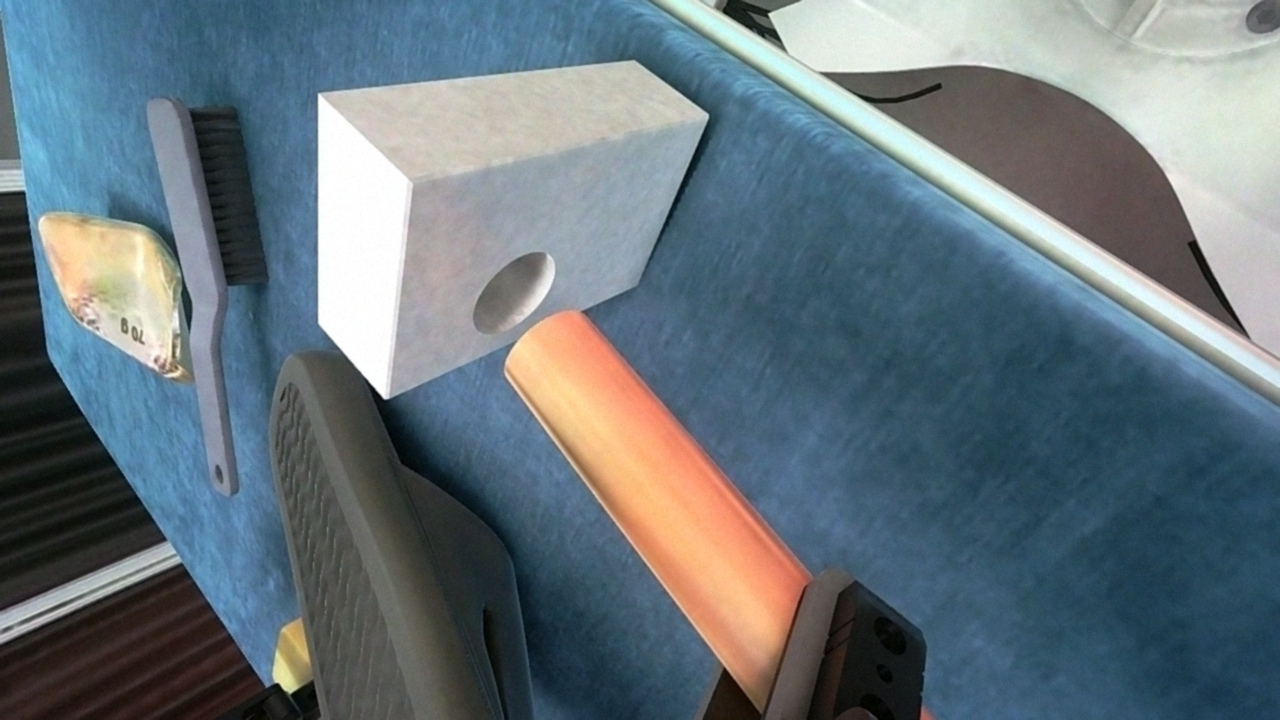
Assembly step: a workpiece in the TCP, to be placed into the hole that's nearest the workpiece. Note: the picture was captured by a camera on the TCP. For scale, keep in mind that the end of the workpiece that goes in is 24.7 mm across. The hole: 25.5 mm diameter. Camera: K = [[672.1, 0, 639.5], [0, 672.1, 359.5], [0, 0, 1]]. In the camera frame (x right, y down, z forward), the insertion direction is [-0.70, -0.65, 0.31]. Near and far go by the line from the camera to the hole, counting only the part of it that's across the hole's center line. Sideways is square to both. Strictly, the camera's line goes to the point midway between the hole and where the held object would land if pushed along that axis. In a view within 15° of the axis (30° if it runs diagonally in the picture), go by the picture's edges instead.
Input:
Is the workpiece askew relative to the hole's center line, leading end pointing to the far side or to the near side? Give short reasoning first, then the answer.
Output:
If it were straight, the workpiece would be seen about 65° from end-on
It's seen about 63° from end-on
Its back end leans 65 - 63 = 2° to the near side, so its leading end points to the far side
Answer: far side
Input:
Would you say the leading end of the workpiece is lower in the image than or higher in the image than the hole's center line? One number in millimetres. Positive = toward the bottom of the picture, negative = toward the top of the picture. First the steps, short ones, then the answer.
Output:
Leading end at (545, 345), hole at (515, 294)
Gap along the axis ≈ 14.1 mm
Pushed straight in, it lands at (509, 309)
Its miss has a component of 15.6 px toward the bottom of the picture
Scale that way ≈ 4.03 px/mm
Offset = 15.6 / 4.03 = 3.9 mm
Answer: 3.9
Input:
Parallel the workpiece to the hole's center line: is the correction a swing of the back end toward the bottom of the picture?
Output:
no
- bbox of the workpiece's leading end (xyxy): [502, 308, 586, 380]
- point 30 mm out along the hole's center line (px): (598, 373)
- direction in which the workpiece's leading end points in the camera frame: [-0.61, -0.70, 0.36]
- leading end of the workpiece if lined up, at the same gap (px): (553, 330)
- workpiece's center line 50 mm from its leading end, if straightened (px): (693, 490)
